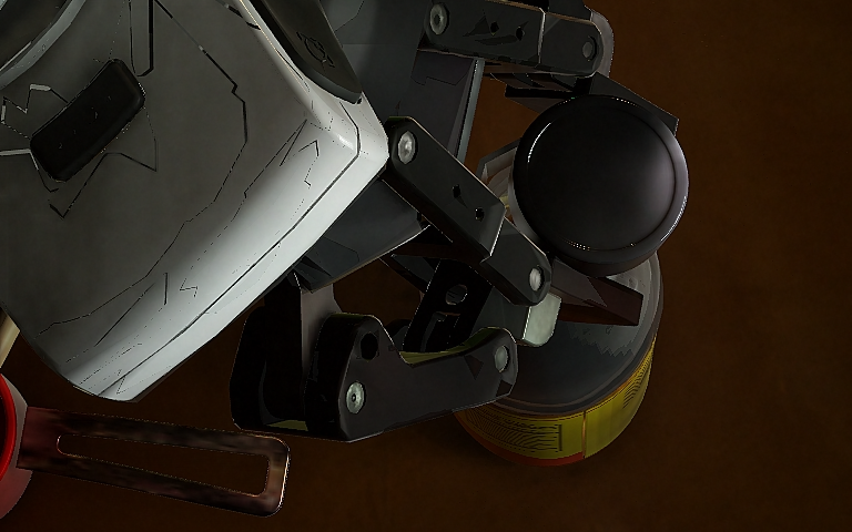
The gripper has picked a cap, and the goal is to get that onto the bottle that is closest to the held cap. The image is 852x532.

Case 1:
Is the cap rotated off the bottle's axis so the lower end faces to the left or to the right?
left
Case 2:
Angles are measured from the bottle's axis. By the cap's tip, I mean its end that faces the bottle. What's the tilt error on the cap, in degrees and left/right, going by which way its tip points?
7.1° left
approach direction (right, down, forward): [0.05, 0.20, 0.98]
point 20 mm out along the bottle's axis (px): [533, 182]
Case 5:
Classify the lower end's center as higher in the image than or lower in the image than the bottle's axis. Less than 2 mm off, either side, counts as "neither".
neither
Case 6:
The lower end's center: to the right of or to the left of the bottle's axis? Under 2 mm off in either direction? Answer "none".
right
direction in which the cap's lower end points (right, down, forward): [-0.07, 0.17, 0.98]
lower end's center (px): [591, 194]
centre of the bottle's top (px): [535, 203]
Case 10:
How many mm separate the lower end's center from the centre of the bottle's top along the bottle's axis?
Unclear from nearly end-on: roughly 0 to 40 mm. A side view would help.
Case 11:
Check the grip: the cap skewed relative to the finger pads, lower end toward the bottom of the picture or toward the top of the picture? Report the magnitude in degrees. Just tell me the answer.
down, 1.0°
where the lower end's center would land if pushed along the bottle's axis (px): [592, 201]
